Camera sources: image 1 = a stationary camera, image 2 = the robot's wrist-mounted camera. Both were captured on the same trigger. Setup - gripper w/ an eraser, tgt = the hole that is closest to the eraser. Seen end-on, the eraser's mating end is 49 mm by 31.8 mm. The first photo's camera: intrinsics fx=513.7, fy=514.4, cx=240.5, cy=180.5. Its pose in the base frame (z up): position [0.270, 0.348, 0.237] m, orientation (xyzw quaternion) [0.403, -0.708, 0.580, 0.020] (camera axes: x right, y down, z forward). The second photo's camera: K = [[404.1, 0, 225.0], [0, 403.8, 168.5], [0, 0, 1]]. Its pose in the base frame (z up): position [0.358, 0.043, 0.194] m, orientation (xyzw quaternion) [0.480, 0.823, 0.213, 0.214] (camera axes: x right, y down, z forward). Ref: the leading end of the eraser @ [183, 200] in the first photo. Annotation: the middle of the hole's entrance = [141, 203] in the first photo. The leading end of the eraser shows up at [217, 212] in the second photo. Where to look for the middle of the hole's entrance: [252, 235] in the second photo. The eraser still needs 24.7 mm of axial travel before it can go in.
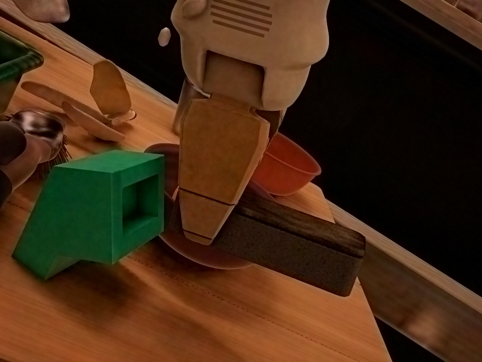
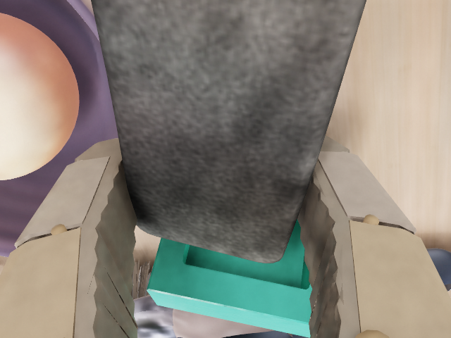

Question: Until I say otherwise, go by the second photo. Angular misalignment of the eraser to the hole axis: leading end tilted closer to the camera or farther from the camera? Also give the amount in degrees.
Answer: 14° closer

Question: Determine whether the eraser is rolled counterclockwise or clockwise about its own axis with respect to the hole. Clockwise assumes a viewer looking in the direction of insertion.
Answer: clockwise

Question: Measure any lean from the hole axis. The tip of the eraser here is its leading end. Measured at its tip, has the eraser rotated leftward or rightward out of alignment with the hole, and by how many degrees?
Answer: Rightward, 4°

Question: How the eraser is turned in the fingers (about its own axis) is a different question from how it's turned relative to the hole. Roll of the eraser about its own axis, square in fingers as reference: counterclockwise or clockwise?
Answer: clockwise
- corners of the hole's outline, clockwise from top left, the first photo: [122, 188], [158, 173], [158, 217], [122, 237]
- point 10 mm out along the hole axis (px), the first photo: [154, 205]
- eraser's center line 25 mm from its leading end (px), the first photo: [215, 212]
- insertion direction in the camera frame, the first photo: [-0.95, -0.11, 0.29]
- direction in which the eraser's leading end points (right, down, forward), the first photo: [-0.93, -0.33, 0.18]
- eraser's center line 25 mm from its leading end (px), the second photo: [221, 165]
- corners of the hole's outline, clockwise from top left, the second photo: [200, 186], [317, 210], [309, 290], [181, 263]
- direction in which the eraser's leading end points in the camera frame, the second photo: [-0.05, 0.65, 0.76]
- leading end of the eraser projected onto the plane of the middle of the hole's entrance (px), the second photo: [215, 233]
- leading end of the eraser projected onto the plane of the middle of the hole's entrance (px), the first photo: [151, 195]
